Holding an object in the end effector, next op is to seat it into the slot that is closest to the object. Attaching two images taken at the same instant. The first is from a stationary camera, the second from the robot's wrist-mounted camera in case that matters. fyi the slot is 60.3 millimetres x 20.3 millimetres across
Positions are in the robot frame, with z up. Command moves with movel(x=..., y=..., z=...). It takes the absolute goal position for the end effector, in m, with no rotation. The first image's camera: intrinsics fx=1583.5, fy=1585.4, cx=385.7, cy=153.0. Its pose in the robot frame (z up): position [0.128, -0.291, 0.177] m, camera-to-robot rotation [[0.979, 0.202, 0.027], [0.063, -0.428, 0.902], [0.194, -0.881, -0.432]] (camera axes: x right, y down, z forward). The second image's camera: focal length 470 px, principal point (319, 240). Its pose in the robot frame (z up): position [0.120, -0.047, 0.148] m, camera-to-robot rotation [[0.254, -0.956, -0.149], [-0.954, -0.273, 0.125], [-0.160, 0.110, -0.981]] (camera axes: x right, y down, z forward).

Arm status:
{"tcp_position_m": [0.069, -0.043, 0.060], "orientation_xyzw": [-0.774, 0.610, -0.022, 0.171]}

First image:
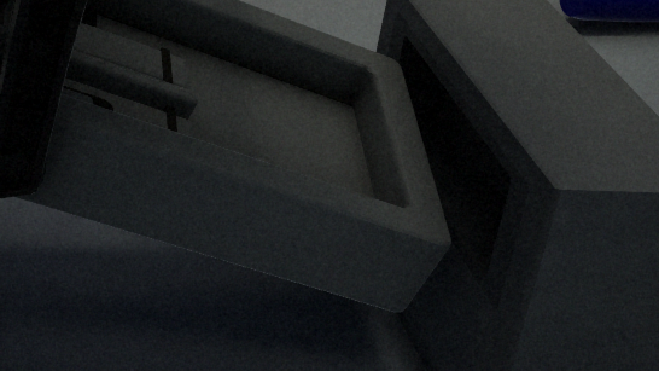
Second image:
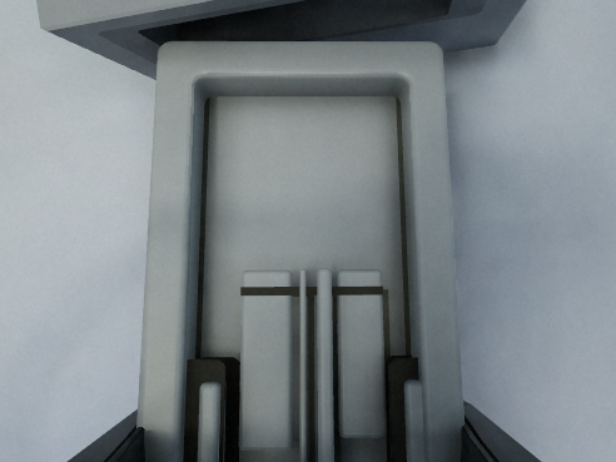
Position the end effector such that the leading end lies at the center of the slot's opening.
movel(x=0.075, y=-0.043, z=0.068)
